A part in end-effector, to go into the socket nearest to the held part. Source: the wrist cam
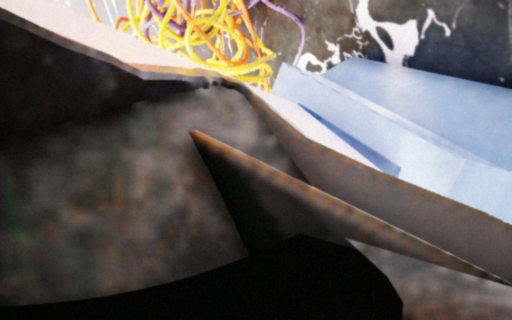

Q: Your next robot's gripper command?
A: Swing the part's back end 4 degrees down in the image, pivoting on its leading end. Twist it 3 degrees counterclockwise, as seen from its back end. Then push it straight in.
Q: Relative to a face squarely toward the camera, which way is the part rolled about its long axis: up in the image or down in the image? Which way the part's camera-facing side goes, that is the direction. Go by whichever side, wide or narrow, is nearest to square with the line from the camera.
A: down
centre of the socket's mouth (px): (311, 200)
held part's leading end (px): (301, 199)
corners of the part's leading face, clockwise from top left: (298, 104), (388, 175), (305, 313), (240, 215)
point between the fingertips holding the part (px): (124, 179)
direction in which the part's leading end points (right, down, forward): [0.81, 0.26, 0.52]
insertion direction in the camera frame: [0.82, 0.19, 0.53]
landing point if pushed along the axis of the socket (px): (310, 200)
